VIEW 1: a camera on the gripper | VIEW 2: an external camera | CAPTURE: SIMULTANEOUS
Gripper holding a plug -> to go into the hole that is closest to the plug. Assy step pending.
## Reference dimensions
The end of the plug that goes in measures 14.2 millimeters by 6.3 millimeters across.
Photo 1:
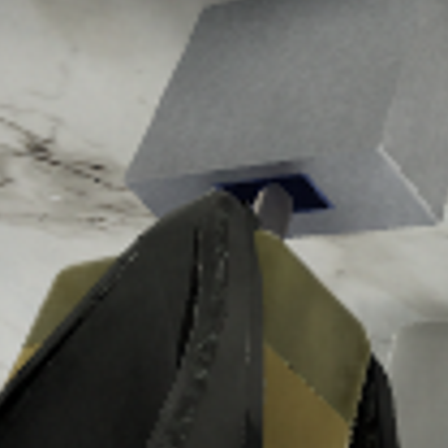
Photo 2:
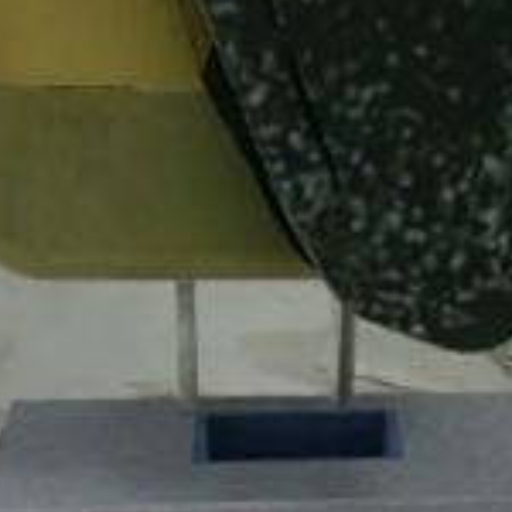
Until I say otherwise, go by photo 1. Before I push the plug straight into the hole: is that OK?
Not yet. Swing the plug's rear end 2° to the far side, pivoting on its leading end. Twist it 4° clockwise, as seen from its rear end. Move the plug 3.5 mm right. Then push it straight in.
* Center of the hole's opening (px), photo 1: (273, 196)
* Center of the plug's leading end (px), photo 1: (247, 197)
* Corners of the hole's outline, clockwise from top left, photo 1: (218, 185), (302, 174), (330, 208), (246, 217)
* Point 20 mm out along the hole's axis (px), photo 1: (227, 323)
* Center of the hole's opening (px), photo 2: (296, 435)
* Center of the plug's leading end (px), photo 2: (265, 406)
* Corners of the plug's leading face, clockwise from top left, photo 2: (179, 393), (344, 389), (352, 419), (180, 424)
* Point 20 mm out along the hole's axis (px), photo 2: (292, 207)
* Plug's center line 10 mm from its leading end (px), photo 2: (265, 297)
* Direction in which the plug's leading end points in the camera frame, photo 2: [-0.07, 0.85, 0.53]
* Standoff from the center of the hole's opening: 1.6 mm
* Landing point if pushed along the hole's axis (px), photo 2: (265, 422)
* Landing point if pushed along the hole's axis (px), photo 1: (250, 188)

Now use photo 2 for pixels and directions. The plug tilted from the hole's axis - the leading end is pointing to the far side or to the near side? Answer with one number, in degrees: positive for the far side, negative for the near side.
-1
